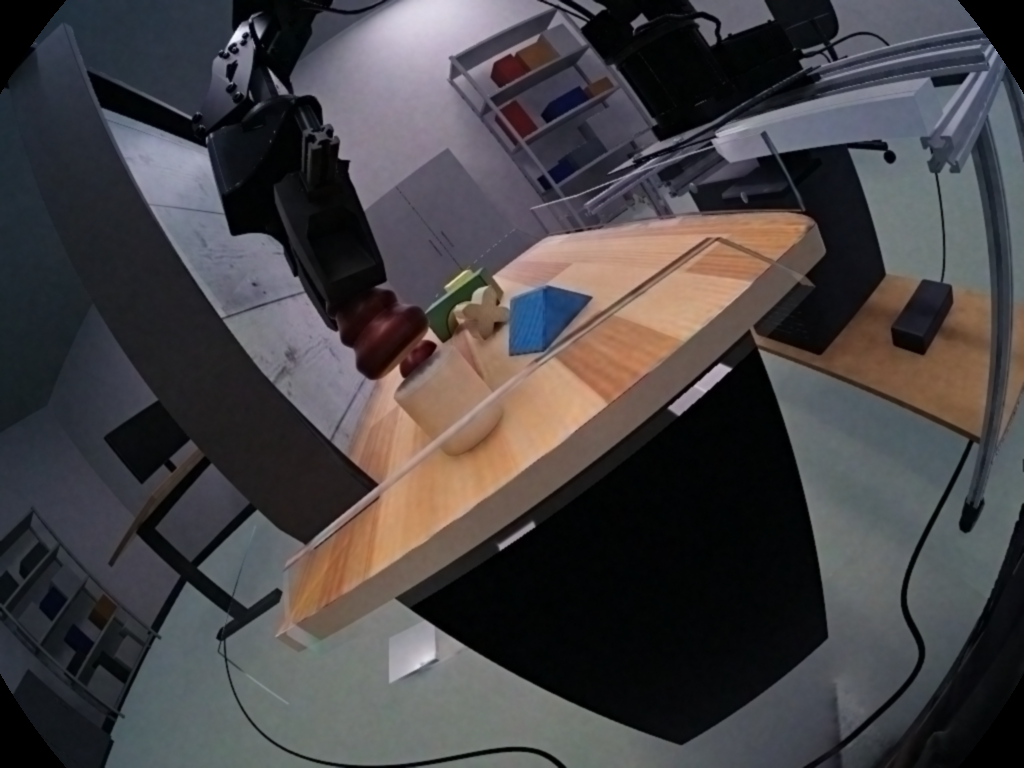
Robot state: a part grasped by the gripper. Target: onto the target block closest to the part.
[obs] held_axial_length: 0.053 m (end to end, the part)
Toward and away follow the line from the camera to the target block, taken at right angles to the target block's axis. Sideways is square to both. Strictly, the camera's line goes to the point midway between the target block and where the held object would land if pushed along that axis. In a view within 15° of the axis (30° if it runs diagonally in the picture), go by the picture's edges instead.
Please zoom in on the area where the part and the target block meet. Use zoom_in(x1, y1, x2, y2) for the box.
zoom_in(280, 280, 460, 460)
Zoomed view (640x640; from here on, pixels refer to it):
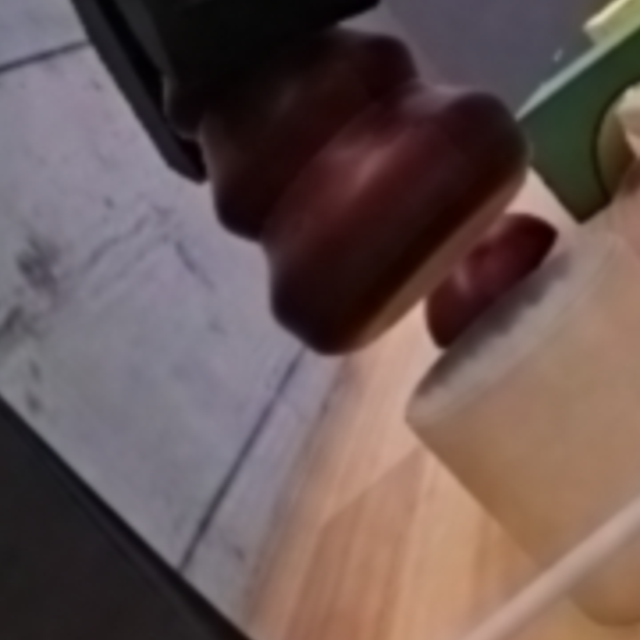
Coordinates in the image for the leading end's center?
[441, 263]
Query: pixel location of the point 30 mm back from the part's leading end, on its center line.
[250, 70]
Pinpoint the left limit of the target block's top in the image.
[398, 417]
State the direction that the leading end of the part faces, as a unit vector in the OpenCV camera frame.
[0.71, 0.70, 0.13]
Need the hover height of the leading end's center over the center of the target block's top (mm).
7.3 mm
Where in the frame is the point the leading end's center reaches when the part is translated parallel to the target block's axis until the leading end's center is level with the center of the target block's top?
[486, 315]
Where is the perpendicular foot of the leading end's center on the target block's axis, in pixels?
[458, 266]
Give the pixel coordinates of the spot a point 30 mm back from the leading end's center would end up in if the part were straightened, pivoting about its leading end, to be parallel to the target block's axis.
[259, 47]
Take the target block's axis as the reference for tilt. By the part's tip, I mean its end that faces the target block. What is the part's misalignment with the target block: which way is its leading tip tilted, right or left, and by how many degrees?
Right, 4 degrees
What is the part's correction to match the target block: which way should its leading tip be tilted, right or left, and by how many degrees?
Left, 4 degrees
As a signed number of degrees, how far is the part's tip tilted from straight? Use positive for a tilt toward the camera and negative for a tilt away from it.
+13°
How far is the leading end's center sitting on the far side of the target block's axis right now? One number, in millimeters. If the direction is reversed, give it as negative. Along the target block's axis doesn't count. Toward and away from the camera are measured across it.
10.2
